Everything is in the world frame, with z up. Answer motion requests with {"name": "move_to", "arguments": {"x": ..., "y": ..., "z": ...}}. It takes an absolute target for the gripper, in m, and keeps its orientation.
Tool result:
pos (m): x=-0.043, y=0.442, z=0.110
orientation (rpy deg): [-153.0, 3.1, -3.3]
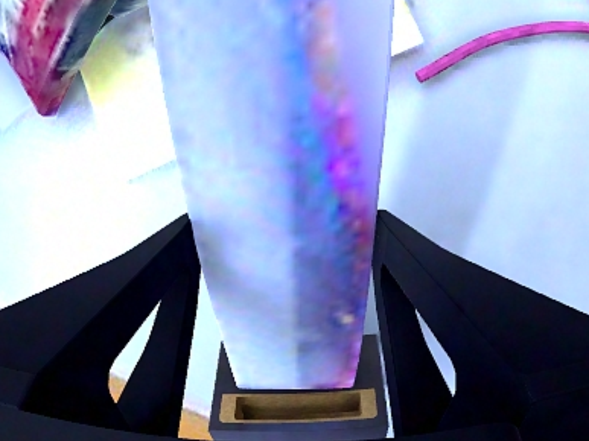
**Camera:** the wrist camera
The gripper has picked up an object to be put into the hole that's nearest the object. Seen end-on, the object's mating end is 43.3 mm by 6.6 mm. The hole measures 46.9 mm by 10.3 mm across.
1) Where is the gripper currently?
x=-0.043, y=0.442, z=0.110
